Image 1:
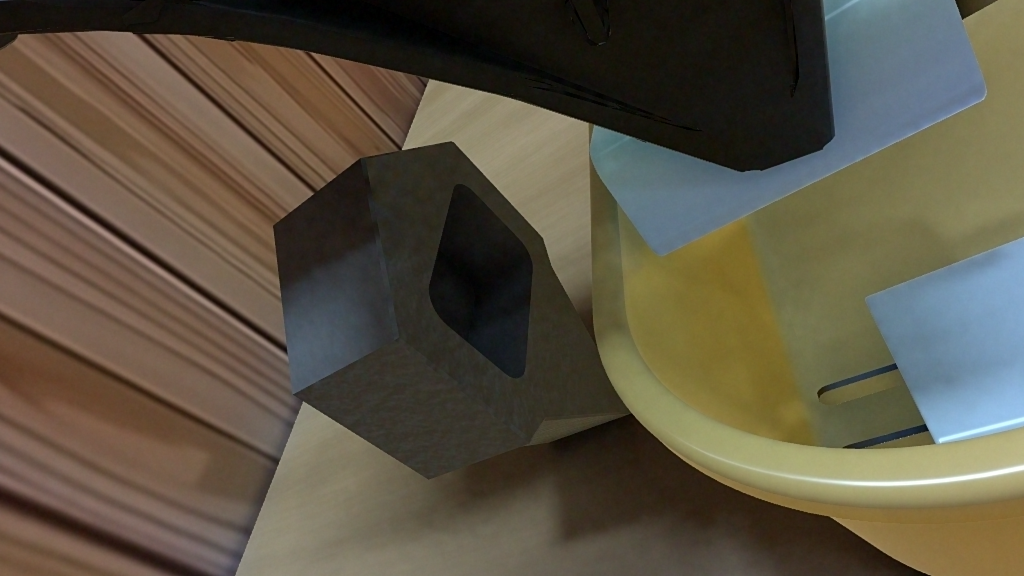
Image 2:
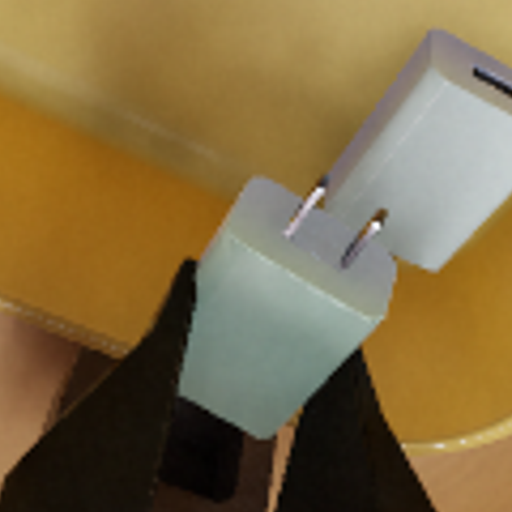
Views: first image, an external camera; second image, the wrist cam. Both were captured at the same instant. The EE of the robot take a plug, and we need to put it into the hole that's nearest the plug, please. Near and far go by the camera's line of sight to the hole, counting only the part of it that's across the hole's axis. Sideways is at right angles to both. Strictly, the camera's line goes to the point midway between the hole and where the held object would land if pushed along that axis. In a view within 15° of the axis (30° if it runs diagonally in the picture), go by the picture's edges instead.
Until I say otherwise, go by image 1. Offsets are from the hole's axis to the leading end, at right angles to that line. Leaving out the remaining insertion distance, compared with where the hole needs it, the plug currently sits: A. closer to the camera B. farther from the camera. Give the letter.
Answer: A

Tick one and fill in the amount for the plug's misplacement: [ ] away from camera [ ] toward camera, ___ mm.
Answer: Toward camera, 0.8 mm

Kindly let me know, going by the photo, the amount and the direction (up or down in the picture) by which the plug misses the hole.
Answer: Up, 4.8 mm

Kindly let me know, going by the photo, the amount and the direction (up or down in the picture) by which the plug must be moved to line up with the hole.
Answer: Down, 4.8 mm

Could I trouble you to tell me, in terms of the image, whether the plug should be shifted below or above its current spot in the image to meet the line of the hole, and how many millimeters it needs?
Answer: Below, 4.8 mm
